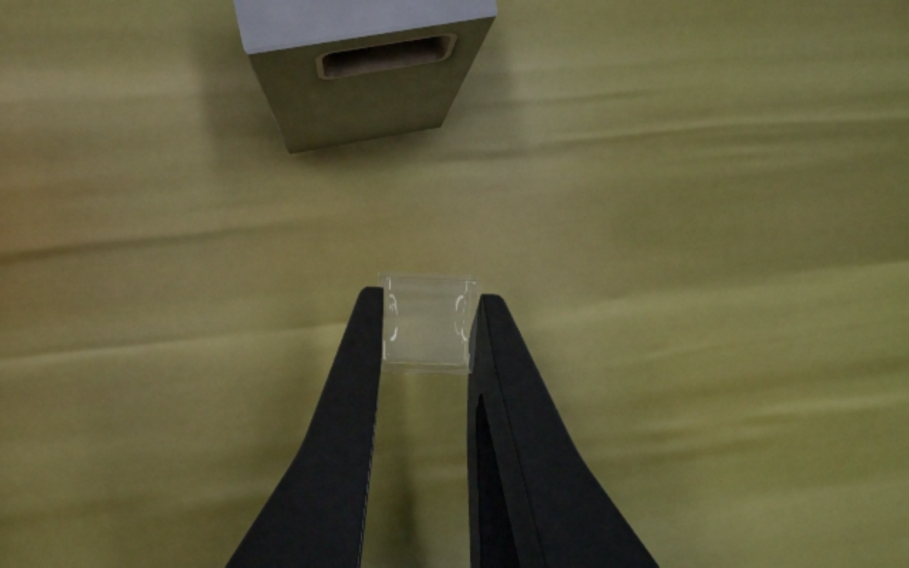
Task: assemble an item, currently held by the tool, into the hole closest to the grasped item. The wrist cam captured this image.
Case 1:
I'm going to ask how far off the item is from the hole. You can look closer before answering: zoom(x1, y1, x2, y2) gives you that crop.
zoom(180, 0, 710, 530)
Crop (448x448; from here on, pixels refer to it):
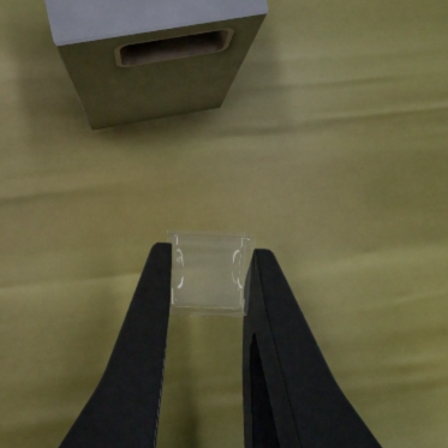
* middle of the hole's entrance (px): (174, 48)
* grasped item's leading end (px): (211, 233)
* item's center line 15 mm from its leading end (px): (207, 309)
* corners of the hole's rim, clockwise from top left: (119, 46), (230, 28), (222, 50), (121, 66)
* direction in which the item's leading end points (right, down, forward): [0.06, -0.99, -0.14]
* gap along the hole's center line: 35.8 mm
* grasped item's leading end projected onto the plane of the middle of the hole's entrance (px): (172, 50)
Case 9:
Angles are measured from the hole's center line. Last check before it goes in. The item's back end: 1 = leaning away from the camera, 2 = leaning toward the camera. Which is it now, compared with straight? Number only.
1
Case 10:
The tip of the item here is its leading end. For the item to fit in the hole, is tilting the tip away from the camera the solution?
Yes
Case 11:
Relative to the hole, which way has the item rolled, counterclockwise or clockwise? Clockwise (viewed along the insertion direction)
counterclockwise
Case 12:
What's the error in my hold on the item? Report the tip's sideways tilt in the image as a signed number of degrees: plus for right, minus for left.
15.1°
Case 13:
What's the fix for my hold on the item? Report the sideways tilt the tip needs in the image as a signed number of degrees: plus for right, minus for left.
-15.1°
